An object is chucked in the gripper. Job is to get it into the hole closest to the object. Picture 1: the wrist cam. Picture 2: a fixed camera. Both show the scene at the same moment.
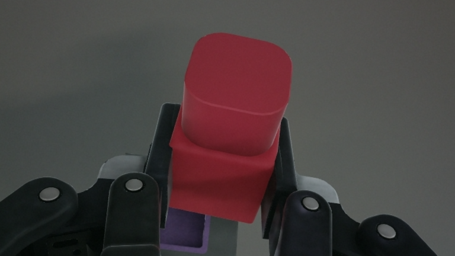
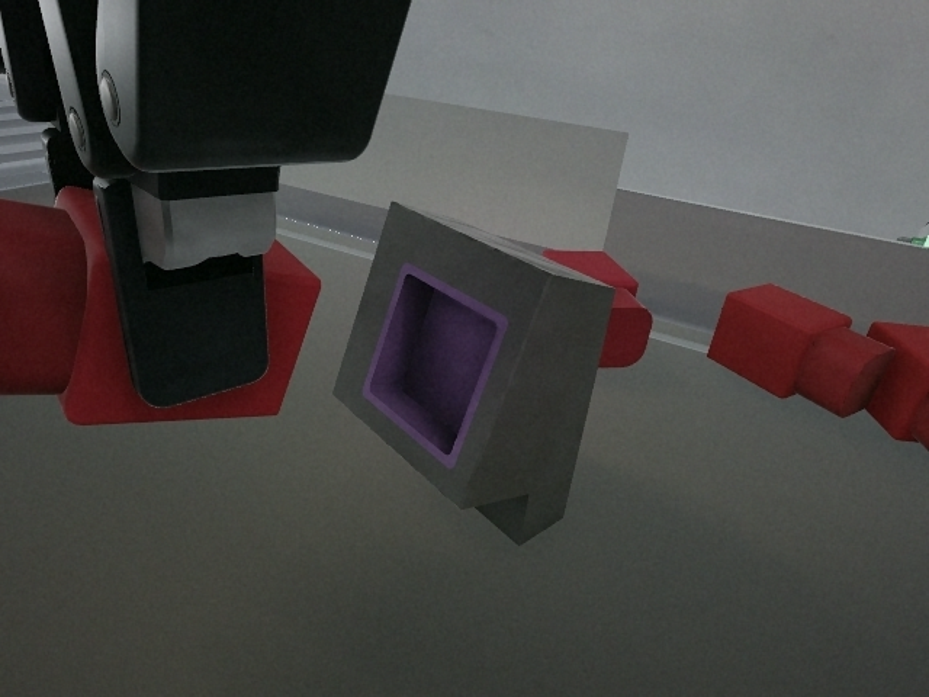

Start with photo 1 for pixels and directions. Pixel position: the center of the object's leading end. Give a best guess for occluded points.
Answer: (217, 177)
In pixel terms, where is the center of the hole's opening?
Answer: (168, 207)
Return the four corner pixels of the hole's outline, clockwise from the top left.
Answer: (138, 170), (209, 179), (202, 248), (122, 239)
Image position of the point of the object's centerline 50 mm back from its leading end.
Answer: (236, 89)
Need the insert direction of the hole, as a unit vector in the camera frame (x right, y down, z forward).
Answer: [-0.12, 0.59, 0.80]
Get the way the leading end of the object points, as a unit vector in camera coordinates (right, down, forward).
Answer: [-0.13, 0.60, 0.79]
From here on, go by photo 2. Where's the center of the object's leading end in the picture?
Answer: (267, 316)
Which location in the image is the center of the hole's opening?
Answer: (426, 360)
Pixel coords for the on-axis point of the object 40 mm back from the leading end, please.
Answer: (47, 299)
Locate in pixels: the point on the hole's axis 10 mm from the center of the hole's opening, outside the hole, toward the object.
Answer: (395, 360)
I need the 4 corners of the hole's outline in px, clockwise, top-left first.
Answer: (406, 271), (499, 324), (449, 457), (368, 390)
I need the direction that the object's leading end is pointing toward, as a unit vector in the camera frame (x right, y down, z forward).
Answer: [0.69, 0.03, 0.73]
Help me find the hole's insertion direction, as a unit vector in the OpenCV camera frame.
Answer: [0.68, 0.04, 0.74]
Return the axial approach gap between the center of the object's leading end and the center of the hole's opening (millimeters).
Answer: 33 mm
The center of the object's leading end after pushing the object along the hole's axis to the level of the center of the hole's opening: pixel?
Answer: (384, 325)
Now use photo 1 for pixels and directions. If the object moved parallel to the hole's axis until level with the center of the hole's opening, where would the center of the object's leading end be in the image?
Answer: (210, 214)
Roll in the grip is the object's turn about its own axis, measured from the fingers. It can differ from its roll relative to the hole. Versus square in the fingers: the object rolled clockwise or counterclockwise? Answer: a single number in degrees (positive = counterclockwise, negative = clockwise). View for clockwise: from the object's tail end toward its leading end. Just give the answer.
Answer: -6
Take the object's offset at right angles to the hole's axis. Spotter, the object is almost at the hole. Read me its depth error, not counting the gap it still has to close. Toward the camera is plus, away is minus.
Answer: +2 mm
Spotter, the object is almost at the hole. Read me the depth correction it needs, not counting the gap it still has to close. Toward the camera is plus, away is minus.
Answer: -2 mm
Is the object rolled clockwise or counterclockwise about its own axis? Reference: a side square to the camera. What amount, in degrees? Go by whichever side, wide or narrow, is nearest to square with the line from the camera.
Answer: Counterclockwise, 1 deg
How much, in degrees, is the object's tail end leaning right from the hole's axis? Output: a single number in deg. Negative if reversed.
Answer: 1
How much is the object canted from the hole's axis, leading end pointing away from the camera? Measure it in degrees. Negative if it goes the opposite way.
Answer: 0
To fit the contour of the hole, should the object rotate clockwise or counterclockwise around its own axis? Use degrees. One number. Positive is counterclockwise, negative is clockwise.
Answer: 5
